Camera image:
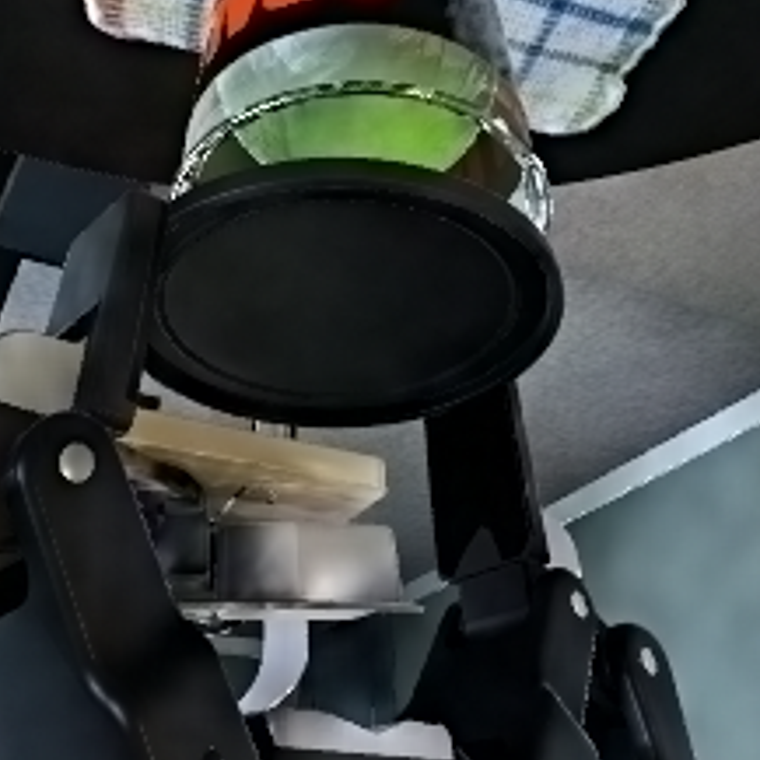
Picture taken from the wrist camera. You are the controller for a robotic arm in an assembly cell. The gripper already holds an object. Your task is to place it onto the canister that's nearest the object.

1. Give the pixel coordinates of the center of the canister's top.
(360, 233)
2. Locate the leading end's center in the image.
(337, 305)
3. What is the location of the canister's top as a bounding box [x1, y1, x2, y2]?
[167, 89, 553, 334]
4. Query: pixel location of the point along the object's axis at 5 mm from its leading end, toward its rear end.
(337, 328)
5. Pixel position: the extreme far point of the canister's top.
(360, 335)
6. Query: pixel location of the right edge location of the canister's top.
(551, 230)
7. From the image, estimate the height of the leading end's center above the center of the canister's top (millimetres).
14 mm
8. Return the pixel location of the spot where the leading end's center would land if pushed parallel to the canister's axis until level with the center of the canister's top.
(337, 244)
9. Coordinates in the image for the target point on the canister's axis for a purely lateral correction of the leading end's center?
(361, 294)
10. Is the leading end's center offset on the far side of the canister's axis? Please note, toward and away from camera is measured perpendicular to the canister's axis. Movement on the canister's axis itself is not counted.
Yes
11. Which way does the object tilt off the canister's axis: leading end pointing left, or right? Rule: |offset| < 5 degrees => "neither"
neither
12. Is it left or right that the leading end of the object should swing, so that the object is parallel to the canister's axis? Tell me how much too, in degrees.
0 degrees
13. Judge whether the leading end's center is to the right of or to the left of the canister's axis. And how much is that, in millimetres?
Left, 4 mm
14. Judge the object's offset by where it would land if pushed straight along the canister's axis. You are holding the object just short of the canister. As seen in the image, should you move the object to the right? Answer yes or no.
Yes
